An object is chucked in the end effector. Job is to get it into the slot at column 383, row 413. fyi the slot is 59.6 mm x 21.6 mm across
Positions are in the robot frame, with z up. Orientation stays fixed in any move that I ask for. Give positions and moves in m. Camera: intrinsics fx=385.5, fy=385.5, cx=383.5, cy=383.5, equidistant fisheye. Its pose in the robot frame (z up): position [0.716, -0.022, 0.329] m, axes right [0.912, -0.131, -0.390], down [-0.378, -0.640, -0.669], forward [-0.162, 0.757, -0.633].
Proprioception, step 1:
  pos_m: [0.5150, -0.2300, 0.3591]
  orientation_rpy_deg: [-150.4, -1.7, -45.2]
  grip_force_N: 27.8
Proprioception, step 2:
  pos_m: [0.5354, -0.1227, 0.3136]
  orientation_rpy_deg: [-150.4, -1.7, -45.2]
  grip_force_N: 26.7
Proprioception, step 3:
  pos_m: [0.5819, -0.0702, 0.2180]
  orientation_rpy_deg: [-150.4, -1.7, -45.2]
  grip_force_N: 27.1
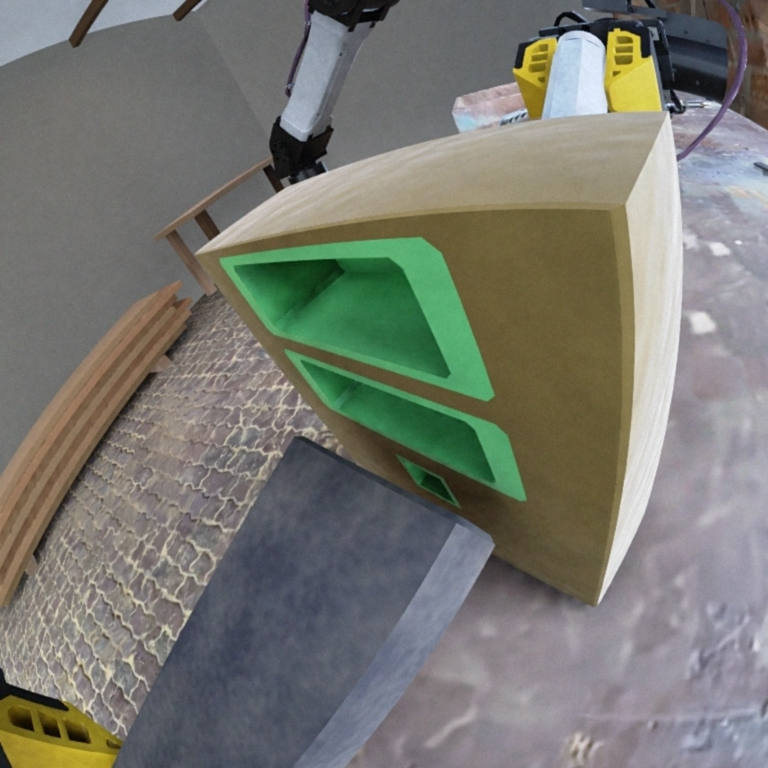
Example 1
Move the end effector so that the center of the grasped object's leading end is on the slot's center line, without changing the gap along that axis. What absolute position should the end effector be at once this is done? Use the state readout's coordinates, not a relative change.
[0.5788, -0.0663, 0.2288]

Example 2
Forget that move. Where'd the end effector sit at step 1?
[0.5150, -0.2300, 0.3591]

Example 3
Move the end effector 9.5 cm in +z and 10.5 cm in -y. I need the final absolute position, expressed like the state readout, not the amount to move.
[0.5819, -0.1752, 0.3130]
